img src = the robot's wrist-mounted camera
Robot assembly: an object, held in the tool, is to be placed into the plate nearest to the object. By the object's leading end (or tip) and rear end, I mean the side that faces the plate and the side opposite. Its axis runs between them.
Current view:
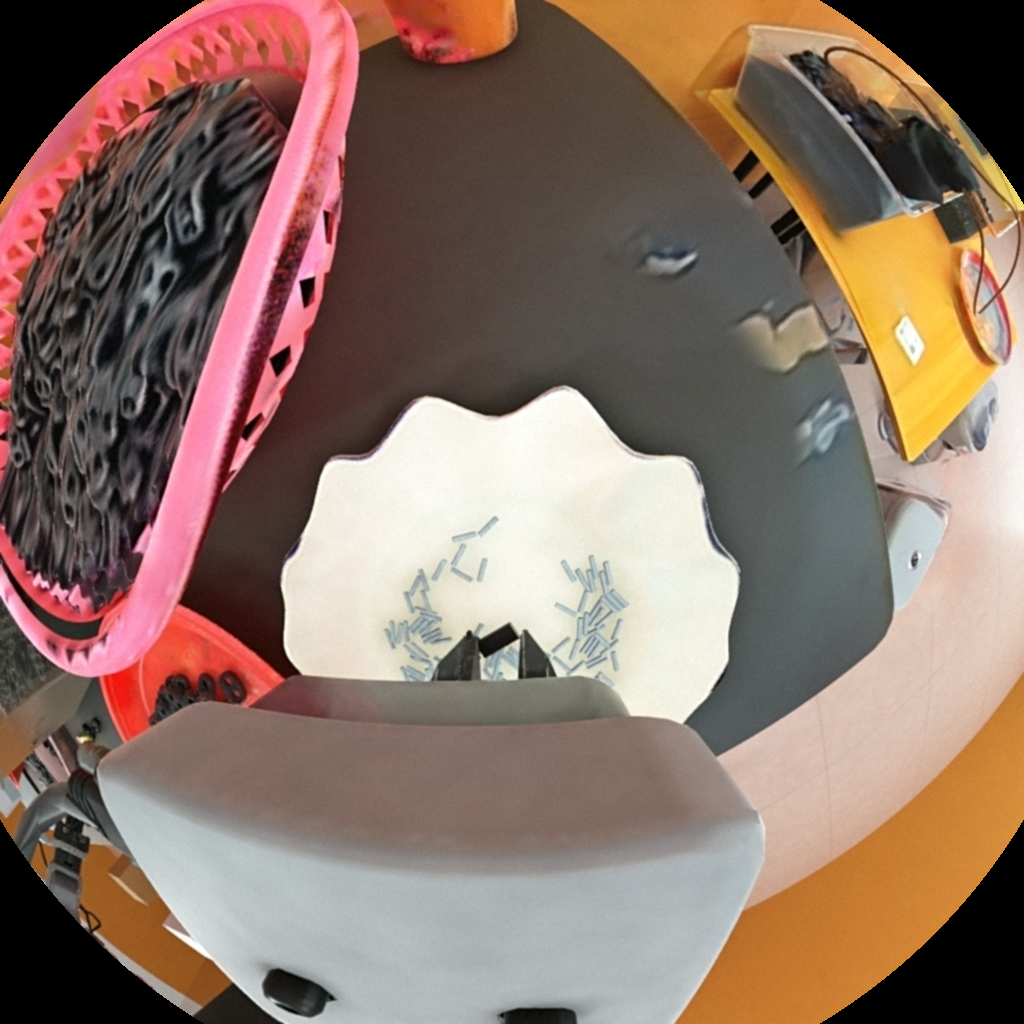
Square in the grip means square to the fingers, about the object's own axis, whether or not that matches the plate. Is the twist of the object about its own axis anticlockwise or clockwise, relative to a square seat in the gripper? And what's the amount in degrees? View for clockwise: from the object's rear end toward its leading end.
Anticlockwise, 28.8°

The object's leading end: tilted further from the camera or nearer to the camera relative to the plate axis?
Further

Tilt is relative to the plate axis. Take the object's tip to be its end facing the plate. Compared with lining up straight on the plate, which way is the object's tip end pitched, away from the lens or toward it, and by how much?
Away from the lens, 7.3°

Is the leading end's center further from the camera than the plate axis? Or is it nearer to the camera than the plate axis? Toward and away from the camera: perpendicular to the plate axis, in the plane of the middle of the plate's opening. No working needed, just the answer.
Nearer

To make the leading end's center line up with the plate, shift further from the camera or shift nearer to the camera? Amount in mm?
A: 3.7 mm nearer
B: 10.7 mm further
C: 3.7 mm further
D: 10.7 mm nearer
B

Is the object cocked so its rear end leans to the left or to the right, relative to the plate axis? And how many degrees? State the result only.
Right, 0.3°

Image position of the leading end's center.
(497, 638)

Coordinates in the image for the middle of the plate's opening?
(504, 647)

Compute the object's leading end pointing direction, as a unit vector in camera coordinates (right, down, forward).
[0.02, -0.05, 1.00]

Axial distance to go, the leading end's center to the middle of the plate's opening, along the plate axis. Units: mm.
13.0 mm

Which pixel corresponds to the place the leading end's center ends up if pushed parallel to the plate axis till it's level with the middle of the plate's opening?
(500, 622)

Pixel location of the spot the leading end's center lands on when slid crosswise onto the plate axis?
(502, 664)

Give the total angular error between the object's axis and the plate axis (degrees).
7.3°
